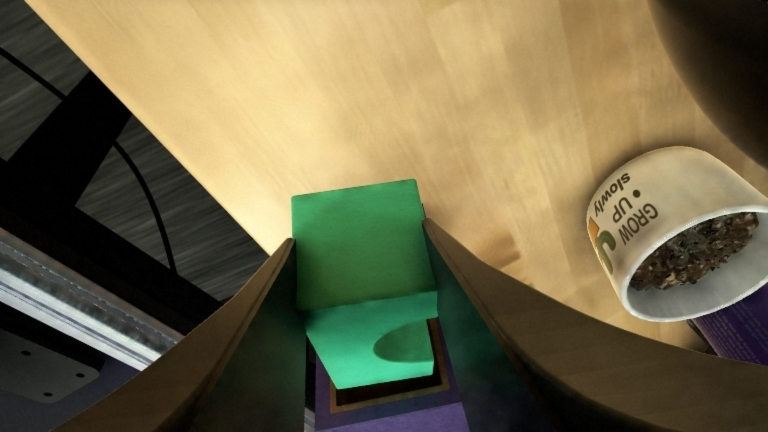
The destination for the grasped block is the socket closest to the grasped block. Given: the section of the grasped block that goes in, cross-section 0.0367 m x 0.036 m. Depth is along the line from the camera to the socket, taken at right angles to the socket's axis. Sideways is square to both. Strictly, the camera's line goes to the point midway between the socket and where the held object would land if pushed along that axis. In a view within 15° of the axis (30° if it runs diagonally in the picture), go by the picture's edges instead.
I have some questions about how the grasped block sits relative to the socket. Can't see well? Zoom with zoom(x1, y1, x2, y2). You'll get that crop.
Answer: zoom(210, 52, 590, 432)
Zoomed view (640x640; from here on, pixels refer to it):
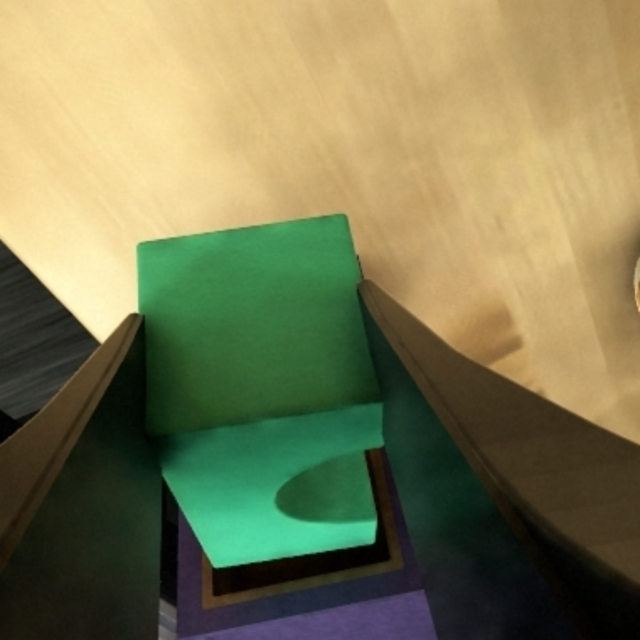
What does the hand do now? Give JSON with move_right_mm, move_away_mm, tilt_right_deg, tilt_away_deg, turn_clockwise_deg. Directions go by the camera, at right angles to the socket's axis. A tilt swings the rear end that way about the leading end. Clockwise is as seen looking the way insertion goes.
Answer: {"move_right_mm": -0.2, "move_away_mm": 0.3, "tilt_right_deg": -5, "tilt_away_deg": 16, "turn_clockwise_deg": 1}
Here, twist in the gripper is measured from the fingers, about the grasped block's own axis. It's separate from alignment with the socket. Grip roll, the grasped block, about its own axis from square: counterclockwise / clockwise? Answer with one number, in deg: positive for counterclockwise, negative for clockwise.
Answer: 0
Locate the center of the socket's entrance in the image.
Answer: [292, 500]
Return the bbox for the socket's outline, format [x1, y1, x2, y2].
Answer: [210, 415, 391, 597]
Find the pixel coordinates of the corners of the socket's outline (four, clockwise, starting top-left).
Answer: [210, 449], [362, 415], [391, 560], [212, 597]
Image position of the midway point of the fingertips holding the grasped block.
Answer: [246, 312]
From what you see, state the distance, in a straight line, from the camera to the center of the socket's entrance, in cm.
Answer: 19.9 cm
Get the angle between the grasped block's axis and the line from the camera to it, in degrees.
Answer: 20°
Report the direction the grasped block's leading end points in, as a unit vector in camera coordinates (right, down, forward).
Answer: [0.06, 0.56, 0.82]
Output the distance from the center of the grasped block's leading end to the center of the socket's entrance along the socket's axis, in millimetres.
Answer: 9.5 mm
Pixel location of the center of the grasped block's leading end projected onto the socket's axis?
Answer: [283, 478]
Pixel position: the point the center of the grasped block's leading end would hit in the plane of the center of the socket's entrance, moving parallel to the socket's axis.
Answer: [293, 500]
